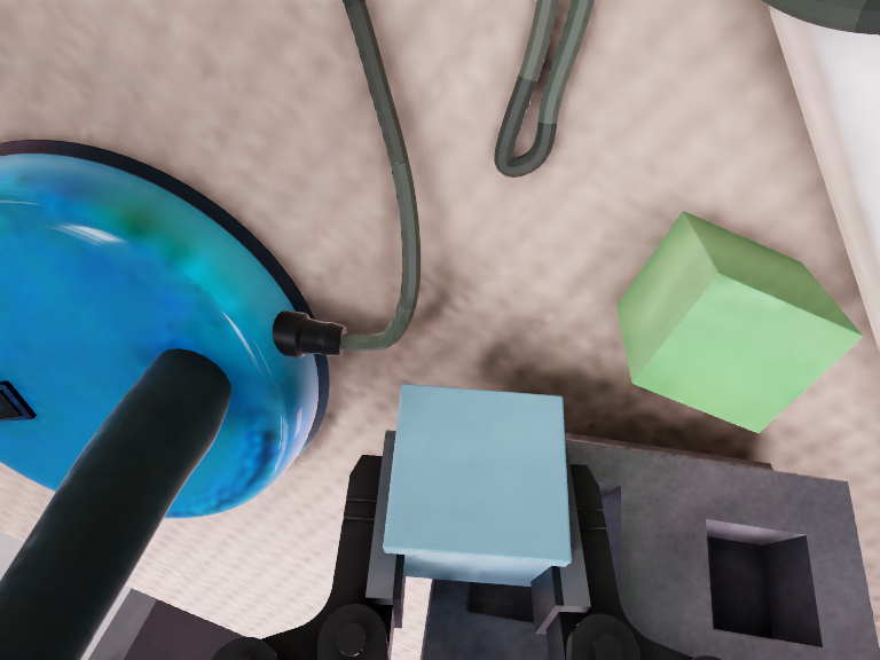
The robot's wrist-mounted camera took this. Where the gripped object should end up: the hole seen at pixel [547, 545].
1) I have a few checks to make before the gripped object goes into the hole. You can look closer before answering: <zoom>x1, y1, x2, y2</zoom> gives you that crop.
<zoom>160, 170, 650, 660</zoom>
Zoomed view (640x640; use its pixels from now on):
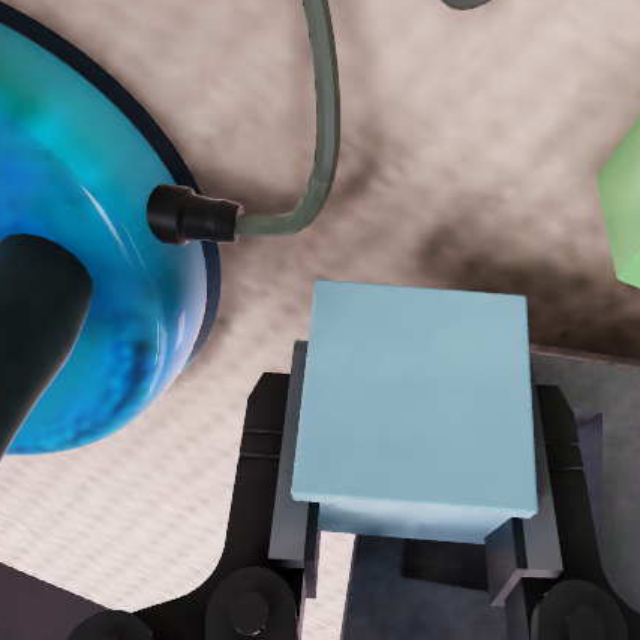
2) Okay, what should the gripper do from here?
Tilt the gripped object's back end 3 degrees toward the bottom of the picture, pivoting on its leading end. Roll it 5 degrees clockwise, as seen from its back end. Shift the gripped object 20.6 mm to the right and 8.2 mm toward the bottom of the picture. Then slide it straight in.
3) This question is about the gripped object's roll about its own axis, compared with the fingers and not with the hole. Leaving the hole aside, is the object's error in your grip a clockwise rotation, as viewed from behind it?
Yes
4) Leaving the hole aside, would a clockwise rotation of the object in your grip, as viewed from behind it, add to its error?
Yes
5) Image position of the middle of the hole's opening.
[506, 490]
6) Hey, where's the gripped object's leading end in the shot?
[401, 443]
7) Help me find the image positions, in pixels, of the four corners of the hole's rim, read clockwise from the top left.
[422, 384], [602, 412], [602, 611], [399, 576]
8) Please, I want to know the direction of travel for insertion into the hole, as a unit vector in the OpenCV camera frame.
[-0.02, 0.47, 0.88]
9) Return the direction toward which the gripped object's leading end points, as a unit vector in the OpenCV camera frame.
[-0.05, 0.51, 0.86]
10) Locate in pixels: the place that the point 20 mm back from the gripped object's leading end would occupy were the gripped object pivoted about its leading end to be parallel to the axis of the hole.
[407, 421]
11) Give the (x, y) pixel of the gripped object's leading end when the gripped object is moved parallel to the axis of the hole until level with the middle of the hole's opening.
[399, 446]
